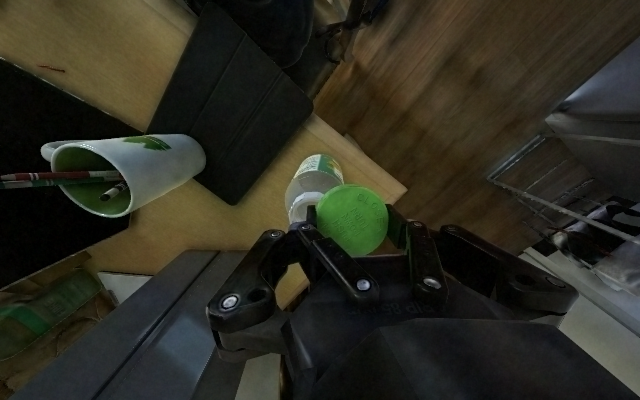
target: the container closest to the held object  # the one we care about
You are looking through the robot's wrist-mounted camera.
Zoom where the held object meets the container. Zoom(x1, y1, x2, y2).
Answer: zoom(260, 90, 470, 300)
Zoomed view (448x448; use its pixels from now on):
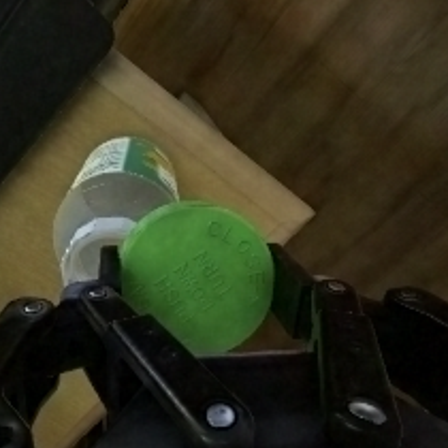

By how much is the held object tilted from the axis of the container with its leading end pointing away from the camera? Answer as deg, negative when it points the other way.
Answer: 15

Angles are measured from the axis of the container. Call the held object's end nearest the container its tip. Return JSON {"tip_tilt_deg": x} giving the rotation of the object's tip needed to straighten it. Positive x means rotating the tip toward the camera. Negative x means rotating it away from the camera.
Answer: {"tip_tilt_deg": 15}

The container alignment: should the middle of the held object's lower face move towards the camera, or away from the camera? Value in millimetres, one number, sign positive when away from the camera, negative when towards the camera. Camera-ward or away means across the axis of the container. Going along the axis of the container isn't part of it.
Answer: 22.4

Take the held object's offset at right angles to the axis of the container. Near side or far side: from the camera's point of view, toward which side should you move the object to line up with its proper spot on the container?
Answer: Far side

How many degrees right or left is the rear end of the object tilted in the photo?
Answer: 5° right.

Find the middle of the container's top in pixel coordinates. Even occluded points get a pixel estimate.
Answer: x=111, y=274

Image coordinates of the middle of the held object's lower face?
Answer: x=188, y=271

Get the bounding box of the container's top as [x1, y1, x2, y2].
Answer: [60, 229, 162, 316]

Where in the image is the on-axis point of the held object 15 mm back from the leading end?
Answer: x=195, y=282

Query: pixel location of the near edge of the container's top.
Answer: x=111, y=227

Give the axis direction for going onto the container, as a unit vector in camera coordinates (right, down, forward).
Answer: [0.06, -0.42, 0.90]

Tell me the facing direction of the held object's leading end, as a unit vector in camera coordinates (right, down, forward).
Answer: [-0.04, -0.18, 0.98]

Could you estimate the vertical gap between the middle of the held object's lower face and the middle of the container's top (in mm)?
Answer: 32.7 mm

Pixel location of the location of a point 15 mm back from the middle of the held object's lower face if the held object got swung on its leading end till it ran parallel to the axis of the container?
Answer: x=190, y=291

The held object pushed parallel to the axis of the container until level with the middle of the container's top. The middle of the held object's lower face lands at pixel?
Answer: x=182, y=237

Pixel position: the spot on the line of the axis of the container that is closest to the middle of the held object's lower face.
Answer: x=104, y=312
